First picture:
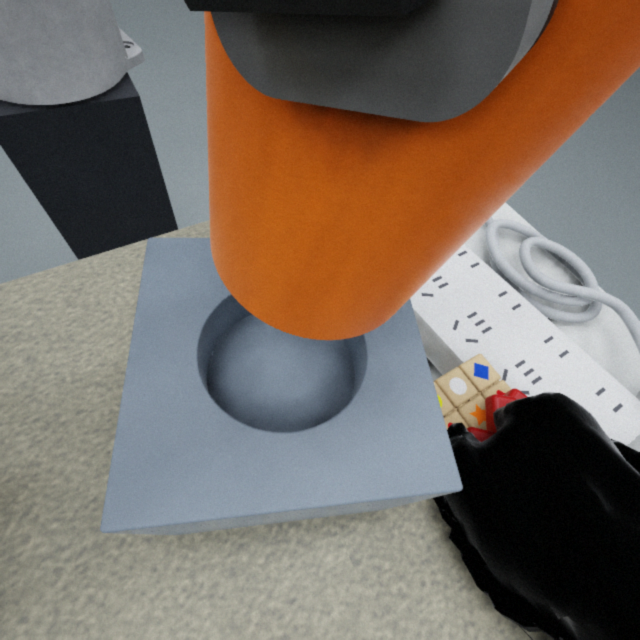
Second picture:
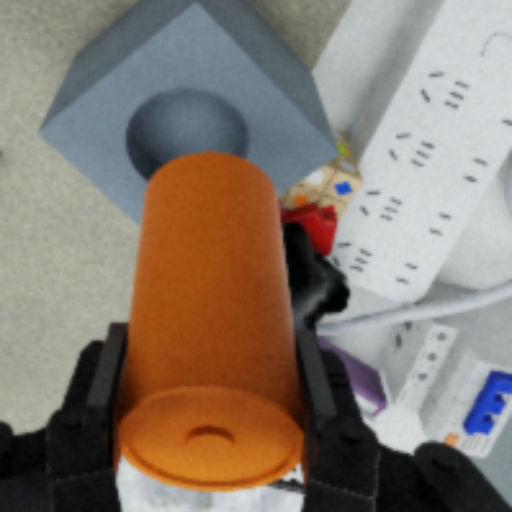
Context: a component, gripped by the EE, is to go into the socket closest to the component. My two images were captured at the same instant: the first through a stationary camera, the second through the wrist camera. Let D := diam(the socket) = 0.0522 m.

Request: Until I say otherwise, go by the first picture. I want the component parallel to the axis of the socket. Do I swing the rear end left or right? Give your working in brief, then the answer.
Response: Leading end at [316, 246]
30 mm back along its center line: [360, 139]
If it were straight, that would be at [336, 124]
The difference has a component of 24.3 px right
At about 6.0 px/mm, that's 24.3 / 6.0 = 4.0 mm
Its rear end leans asin(4.0 / 30) = 8° that way, so its leading end points left
=> Left
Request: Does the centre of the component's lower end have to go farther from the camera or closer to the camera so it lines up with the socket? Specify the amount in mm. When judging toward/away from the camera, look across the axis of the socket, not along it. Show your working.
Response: The first picture: leading end at [316, 246], socket at [284, 346]
The second picture: leading end at [210, 200], socket at [187, 143]
Let g be the gap along the axis, d the offset away from the first picture's camera, and s the offset to the right in the first picture
s ≈ 5.0 mm
In the first picture it looks 24.2 mm out along the axis: 0.45 g + 0.89 d - 0.04 s = 24.2
In the second picture it looks 19.9 mm out along the axis: 0.54 g - 0.47 d + 0.7 s = 19.9
Solving: g = 37.7 mm, d = 8.4 mm
=> 8.4 mm closer
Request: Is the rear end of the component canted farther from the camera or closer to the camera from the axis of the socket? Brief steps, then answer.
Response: Leading end at [316, 246]
30 mm back along its center line: [360, 139]
If it were straight, that would be at [336, 124]
The difference has a component of 8.7 px closer to the camera
At about 3.52 px/mm, that's 8.7 / 3.52 = 2.5 mm
Its rear end leans asin(2.5 / 30) = 5° that way, so its leading end points farther from the camera
=> Closer
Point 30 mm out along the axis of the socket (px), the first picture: [289, 291]
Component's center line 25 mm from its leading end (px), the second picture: [210, 258]
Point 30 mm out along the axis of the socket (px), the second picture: [184, 187]
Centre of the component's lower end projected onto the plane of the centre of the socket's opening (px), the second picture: [210, 144]
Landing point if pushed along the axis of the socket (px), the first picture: [303, 325]
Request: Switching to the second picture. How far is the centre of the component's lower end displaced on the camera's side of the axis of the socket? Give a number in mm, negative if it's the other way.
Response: +0.2
